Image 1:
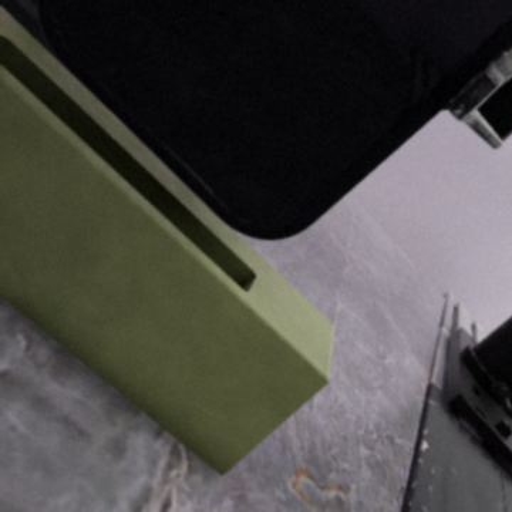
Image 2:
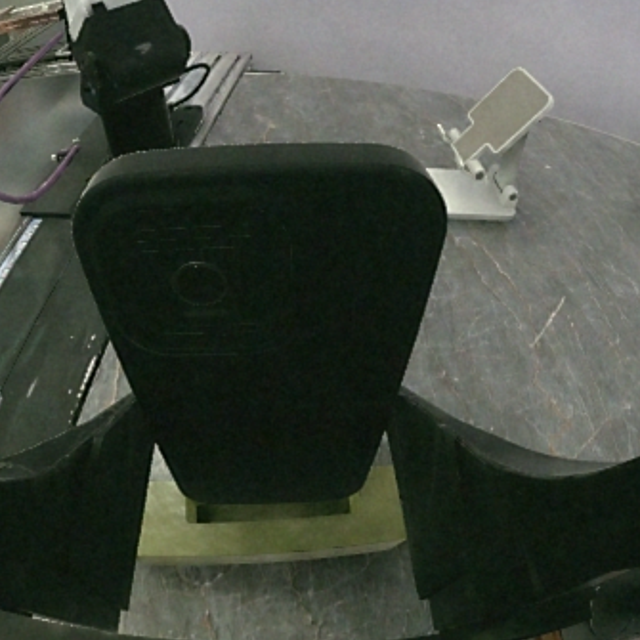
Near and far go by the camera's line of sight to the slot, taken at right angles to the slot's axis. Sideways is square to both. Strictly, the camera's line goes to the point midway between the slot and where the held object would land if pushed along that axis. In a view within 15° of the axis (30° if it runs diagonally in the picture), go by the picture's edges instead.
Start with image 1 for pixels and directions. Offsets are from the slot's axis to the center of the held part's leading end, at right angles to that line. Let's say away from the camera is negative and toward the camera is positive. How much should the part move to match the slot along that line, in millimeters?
-2.8 mm

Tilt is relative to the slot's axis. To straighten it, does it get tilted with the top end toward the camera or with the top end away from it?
Top away

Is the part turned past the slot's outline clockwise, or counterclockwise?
clockwise
